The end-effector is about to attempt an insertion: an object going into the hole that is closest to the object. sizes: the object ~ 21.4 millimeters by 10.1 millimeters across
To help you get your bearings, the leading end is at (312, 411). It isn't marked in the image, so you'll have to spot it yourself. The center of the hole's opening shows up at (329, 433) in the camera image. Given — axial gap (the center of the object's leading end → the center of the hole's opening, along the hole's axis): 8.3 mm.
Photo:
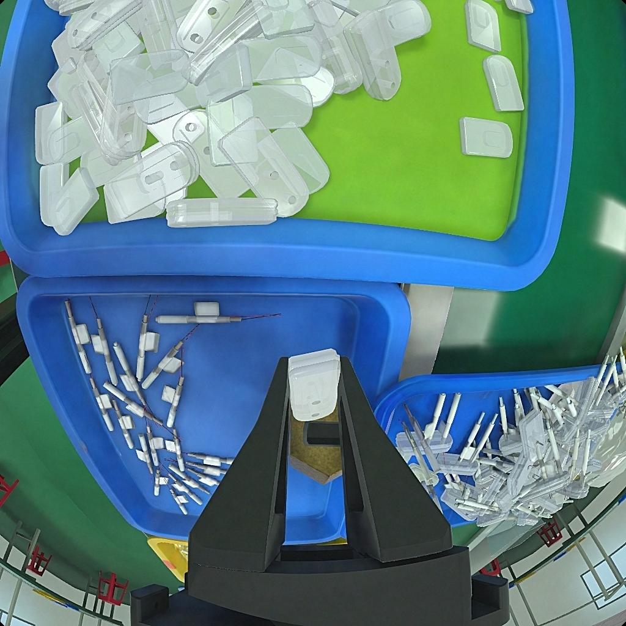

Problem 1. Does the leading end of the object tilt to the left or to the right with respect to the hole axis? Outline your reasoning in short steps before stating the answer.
Leading end at (312, 411)
30 mm back along its center line: (313, 384)
If it were straight, that would be at (317, 386)
The difference has a component of 4.4 px to the left
At about 2.31 px/mm, that's 4.4 / 2.31 = 1.9 mm
Its rear end leans asin(1.9 / 30) = 4° that way, so its leading end points to the right
Answer: Right

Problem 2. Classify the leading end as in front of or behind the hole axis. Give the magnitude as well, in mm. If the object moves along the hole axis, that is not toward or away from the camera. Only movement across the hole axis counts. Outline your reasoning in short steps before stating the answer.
Leading end at (312, 411), hole at (329, 433)
Gap along the axis ≈ 8.3 mm
Pushed straight in, it lands at (311, 417)
Its miss has a component of 11.3 px away from the viewer
Scale that way ≈ 1.72 px/mm
Offset = 11.3 / 1.72 = 6.6 mm
Answer: Behind, 6.6 mm

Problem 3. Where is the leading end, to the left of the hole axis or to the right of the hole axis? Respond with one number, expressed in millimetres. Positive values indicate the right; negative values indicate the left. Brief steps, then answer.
Leading end at (312, 411), hole at (329, 433)
Gap along the axis ≈ 8.3 mm
Pushed straight in, it lands at (311, 417)
Its miss has a component of 21.3 px to the left
Scale that way ≈ 1.87 px/mm
Offset = 21.3 / 1.87 = 11.4 mm
Answer: -11.4

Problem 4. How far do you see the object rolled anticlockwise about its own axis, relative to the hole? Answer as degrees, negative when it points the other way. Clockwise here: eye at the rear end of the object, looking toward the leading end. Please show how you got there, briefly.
Across its leading end, its midline runs from (301, 414) to (324, 409)
Matched to the hole, that would run from (301, 411) to (324, 411)
So it's rolled about 15° anticlockwise
Answer: 15

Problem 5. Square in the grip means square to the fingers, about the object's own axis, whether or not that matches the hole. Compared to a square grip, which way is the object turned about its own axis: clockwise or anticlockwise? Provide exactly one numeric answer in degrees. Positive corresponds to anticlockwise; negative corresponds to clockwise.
13

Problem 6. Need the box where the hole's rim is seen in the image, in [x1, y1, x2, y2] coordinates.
[306, 422, 351, 444]

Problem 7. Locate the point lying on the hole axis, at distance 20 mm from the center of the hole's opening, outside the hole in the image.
(334, 421)

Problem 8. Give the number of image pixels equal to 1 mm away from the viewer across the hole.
1.7

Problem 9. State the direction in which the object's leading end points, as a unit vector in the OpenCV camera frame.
[-0.01, 0.67, 0.74]

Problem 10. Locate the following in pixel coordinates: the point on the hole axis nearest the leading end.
(331, 429)

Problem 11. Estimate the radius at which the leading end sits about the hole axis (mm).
13.2 mm
